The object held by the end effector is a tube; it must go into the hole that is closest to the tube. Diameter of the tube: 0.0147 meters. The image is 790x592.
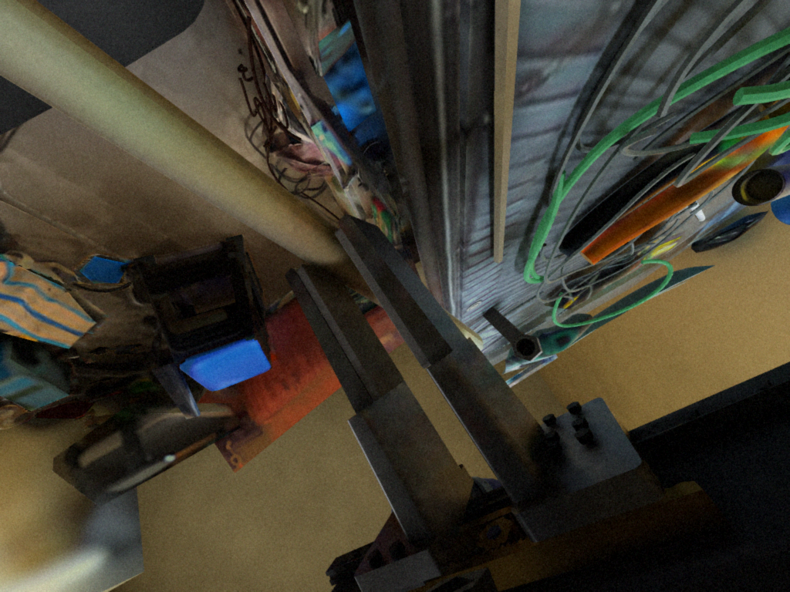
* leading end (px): (471, 346)
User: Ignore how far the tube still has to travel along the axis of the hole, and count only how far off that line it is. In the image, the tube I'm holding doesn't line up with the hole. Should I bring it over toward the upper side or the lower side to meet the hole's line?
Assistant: upper
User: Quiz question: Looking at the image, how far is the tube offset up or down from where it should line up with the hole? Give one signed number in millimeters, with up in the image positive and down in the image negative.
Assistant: -3.8 mm
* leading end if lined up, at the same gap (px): (496, 338)
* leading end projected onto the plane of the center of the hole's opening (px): (510, 351)
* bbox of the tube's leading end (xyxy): [459, 333, 483, 359]
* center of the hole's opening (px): (525, 347)
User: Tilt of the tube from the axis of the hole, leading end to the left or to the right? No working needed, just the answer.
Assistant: right
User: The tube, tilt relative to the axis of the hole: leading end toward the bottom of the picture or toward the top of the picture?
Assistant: down
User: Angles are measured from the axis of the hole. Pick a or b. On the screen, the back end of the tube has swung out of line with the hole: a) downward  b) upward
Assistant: b
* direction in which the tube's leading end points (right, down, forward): [0.63, 0.43, 0.65]
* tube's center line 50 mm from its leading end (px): (419, 310)
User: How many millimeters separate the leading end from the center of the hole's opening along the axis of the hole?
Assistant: Hard to tell when looking along the axis: probably 109 to 141 mm. A look from the side would help.
